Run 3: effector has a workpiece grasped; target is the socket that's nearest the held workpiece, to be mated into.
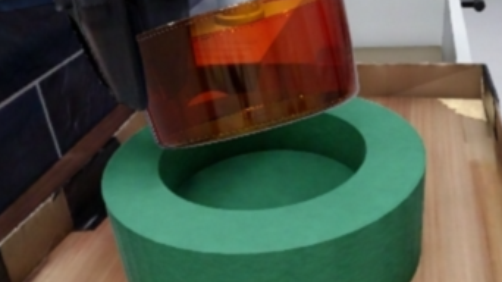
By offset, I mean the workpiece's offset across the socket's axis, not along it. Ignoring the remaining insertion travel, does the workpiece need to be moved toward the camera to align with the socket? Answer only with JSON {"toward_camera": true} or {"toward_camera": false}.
{"toward_camera": false}
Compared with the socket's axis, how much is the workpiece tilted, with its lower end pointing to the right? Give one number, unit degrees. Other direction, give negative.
8
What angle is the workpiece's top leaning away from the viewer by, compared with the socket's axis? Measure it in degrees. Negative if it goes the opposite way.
20
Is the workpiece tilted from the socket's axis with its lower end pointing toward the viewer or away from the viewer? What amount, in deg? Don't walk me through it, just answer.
20 degrees toward
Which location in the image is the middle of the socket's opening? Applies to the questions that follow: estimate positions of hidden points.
(261, 150)
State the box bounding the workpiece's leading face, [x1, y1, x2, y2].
[159, 93, 359, 150]
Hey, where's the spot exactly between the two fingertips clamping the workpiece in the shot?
(144, 95)
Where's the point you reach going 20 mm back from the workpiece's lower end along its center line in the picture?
(244, 68)
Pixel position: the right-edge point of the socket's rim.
(364, 138)
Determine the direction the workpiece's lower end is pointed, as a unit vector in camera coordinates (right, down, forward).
[0.26, 0.95, 0.18]
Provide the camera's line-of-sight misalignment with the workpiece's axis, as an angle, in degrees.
85
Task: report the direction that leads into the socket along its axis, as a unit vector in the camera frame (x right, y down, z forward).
[0.10, 0.86, 0.50]
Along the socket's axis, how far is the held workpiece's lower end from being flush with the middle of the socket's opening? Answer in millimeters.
14.6 mm
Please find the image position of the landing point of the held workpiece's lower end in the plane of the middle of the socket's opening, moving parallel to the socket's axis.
(262, 154)
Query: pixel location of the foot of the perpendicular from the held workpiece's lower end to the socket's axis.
(257, 117)
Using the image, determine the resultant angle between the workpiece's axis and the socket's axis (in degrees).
21
